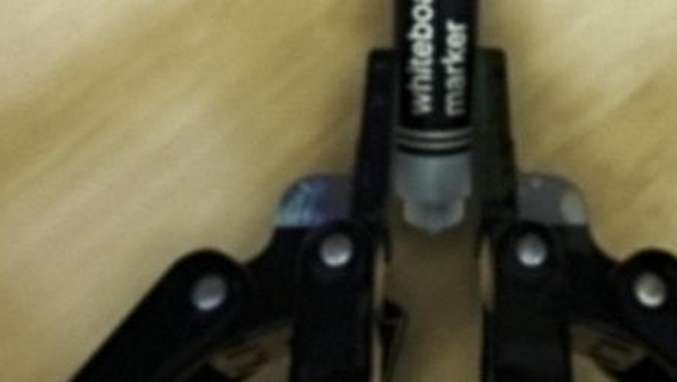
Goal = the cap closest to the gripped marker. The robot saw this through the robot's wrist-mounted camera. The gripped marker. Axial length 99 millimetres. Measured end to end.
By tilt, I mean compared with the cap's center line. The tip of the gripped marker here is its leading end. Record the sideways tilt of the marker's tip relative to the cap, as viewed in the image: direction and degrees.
Right, 14°
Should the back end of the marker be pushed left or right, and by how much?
Right, 14°
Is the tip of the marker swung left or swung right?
It's swung right.
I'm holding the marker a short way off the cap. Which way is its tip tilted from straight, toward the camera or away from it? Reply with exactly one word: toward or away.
away
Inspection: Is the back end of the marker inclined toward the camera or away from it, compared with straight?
The back end is inclined 13° toward the camera.
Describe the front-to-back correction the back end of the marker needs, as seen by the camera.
Leaning away from the camera
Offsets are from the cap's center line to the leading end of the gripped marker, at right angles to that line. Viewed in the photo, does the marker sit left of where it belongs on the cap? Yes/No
No
